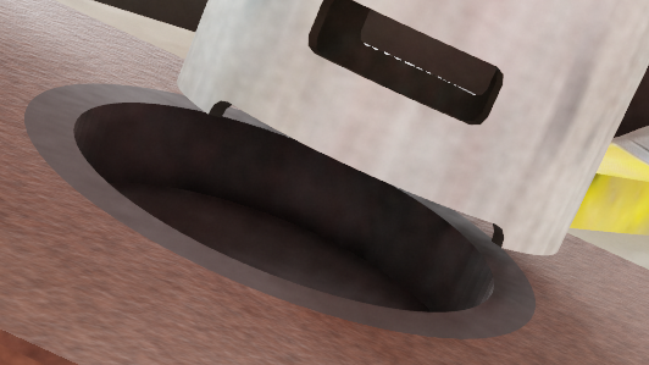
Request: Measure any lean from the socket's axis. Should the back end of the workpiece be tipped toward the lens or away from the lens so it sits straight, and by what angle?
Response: Toward the lens, 6°

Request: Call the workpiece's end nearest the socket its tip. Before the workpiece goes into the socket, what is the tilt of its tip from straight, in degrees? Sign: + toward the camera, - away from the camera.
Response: +6°

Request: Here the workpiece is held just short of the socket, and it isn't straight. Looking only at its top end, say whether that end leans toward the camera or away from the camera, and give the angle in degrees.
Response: Away from the camera, 6°

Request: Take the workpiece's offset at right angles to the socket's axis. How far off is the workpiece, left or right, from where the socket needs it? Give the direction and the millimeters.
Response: 8 mm right

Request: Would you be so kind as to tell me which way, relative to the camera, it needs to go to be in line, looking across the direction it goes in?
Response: Toward the camera

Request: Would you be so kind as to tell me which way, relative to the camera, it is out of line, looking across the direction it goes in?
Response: Away from the camera

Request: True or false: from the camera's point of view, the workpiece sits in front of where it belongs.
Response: False
